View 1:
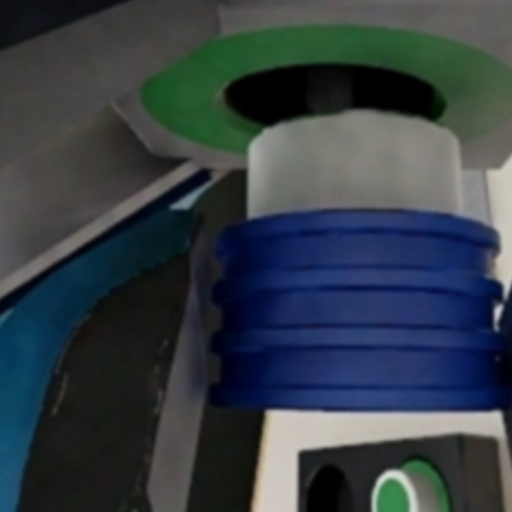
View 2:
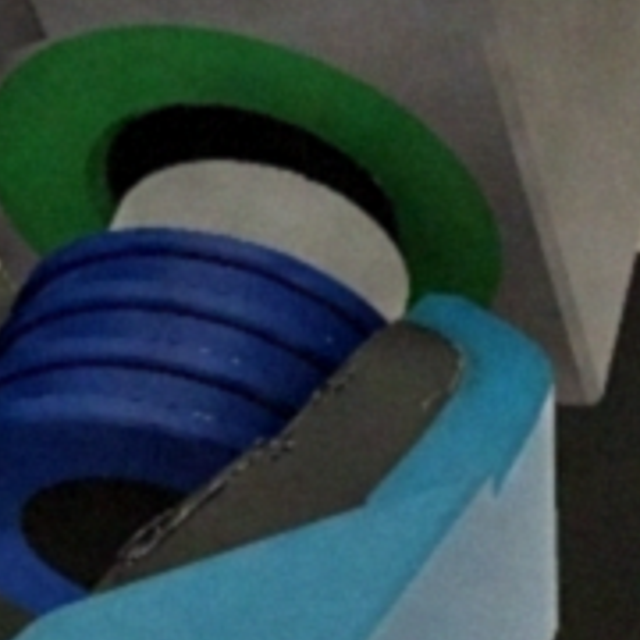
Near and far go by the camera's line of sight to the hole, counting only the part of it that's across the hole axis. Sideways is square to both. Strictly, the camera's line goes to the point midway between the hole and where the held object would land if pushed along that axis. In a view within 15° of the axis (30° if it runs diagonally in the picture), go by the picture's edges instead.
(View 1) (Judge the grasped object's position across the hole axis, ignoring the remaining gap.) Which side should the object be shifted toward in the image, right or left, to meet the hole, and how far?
Left, 4 mm
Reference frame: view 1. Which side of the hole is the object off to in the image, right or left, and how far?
Right, 4 mm
